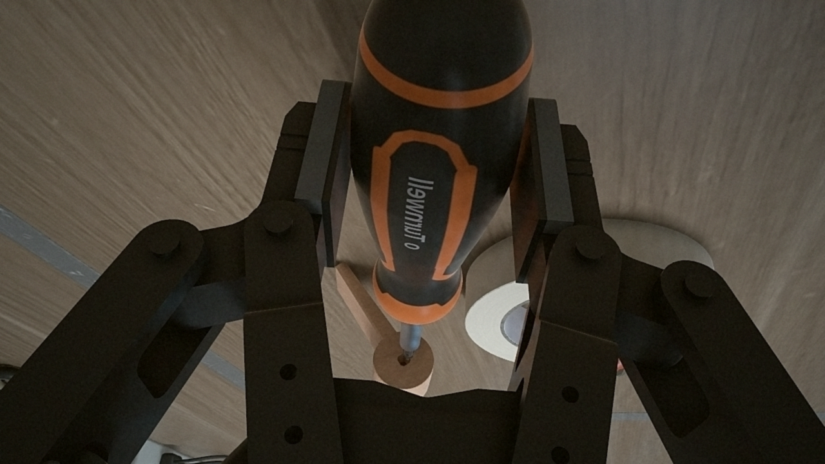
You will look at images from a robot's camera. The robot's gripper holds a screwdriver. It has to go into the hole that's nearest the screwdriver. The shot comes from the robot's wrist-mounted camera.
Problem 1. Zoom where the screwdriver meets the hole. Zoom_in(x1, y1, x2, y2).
zoom_in(350, 310, 450, 410)
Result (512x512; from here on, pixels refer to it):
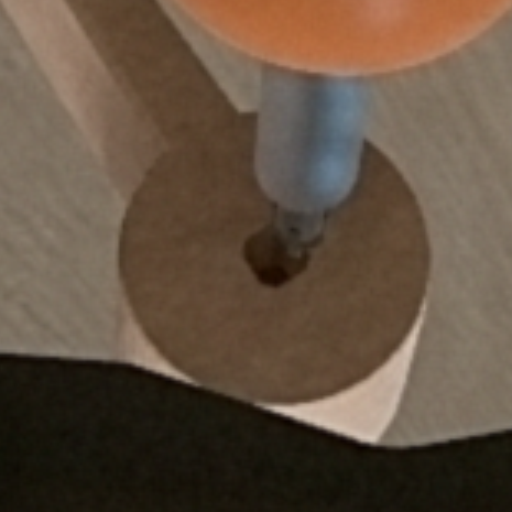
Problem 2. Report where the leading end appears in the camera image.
(296, 246)
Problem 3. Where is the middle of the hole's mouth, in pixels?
(275, 254)
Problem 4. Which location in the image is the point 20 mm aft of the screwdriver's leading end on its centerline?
(307, 161)
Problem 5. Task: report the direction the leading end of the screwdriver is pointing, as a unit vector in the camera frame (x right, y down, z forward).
[-0.05, 0.52, 0.86]
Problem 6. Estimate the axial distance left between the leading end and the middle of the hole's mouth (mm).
6.8
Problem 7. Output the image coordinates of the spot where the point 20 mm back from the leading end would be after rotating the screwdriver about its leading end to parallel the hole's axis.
(310, 158)
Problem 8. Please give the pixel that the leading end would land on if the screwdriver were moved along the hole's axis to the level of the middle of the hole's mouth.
(291, 274)
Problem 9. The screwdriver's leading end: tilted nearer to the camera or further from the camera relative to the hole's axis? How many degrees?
1° further
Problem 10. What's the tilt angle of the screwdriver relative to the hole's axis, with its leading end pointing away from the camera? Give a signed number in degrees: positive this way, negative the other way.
1
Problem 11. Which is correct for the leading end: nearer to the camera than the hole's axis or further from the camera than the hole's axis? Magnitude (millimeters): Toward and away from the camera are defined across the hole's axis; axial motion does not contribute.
1.6 mm nearer
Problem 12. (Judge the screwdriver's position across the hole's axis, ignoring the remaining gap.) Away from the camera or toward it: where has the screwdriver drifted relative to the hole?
Toward it
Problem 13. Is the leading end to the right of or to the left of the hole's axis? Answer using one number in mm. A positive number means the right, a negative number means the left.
1.6
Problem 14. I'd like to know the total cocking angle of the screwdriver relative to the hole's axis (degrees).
1
